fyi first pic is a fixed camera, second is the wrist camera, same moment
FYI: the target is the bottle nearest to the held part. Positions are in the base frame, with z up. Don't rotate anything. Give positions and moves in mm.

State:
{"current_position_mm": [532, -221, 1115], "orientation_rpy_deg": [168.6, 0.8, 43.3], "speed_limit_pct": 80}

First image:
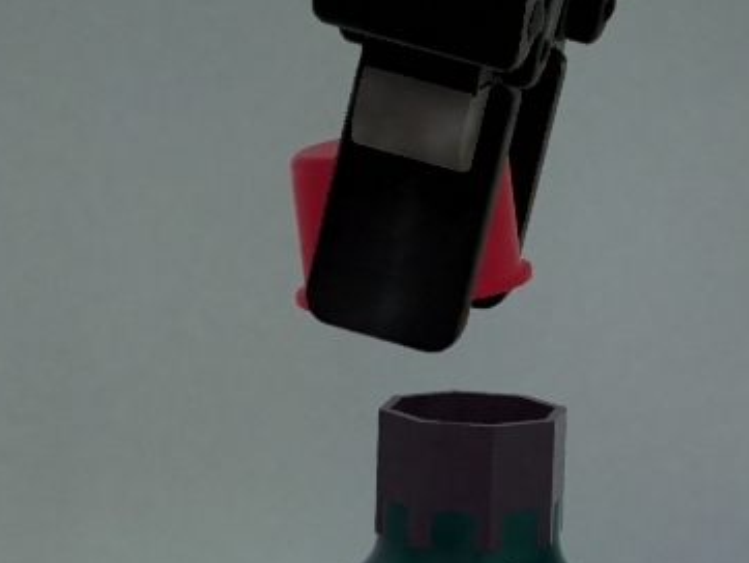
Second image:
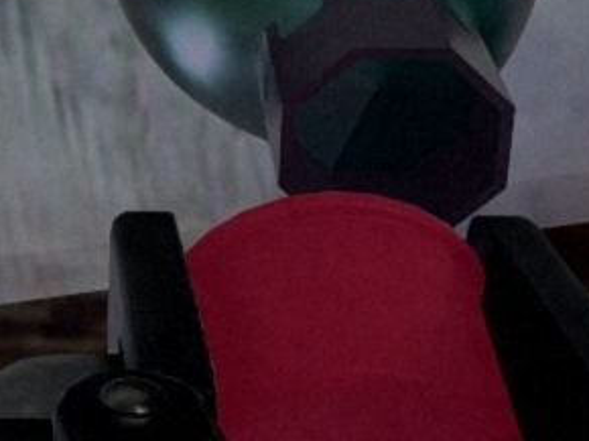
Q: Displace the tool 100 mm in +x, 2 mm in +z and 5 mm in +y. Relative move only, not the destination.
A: [100, 5, 2]
